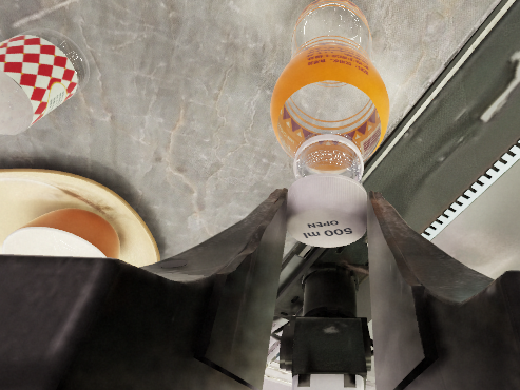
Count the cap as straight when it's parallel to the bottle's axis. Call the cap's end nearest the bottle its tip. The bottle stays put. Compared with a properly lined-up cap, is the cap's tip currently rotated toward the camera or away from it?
The tip is rotated 17° toward the camera.
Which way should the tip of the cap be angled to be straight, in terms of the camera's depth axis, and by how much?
Away from the camera, 17°
